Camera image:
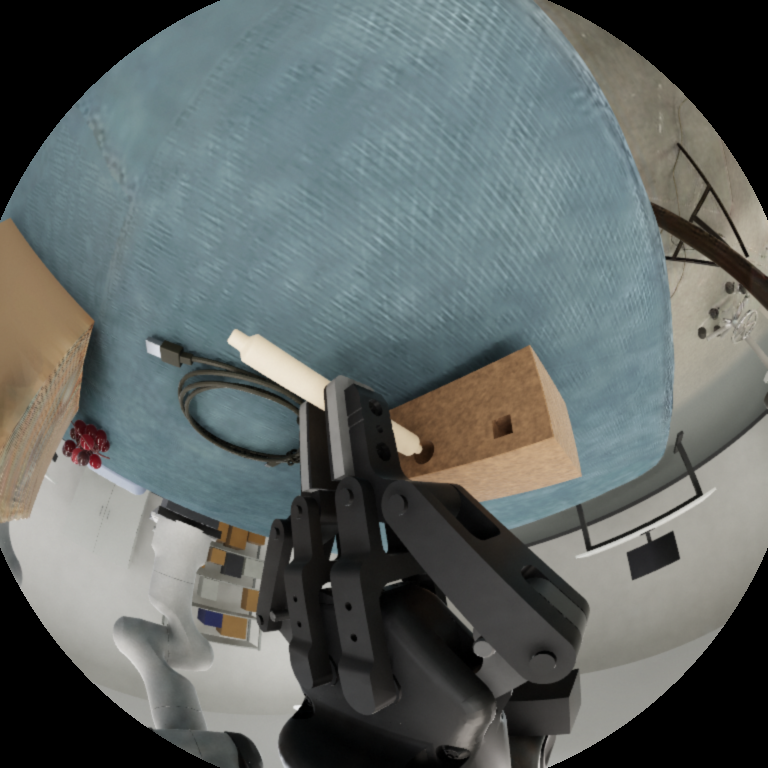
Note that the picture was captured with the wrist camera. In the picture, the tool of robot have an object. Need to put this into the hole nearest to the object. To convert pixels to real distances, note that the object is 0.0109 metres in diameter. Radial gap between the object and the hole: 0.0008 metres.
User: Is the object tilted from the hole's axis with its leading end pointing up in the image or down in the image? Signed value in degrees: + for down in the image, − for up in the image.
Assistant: 0.8
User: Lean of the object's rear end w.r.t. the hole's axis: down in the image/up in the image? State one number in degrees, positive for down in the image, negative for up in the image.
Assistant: -0.8
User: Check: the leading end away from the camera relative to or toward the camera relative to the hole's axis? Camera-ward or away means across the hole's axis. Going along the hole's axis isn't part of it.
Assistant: Away
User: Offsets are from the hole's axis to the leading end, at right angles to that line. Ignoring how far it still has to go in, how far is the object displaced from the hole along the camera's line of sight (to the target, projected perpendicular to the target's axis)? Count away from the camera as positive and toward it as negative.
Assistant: +2 mm
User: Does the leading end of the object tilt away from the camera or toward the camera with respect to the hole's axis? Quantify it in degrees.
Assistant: Away, 0.3°
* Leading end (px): (419, 450)
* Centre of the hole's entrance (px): (423, 452)
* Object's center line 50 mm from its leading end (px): (339, 403)
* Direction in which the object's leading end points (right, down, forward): [0.70, 0.50, 0.51]
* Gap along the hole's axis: 2 mm
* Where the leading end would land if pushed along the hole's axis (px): (421, 451)
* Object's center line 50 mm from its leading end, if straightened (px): (338, 404)
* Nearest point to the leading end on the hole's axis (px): (421, 450)
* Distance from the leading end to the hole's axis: 2 mm
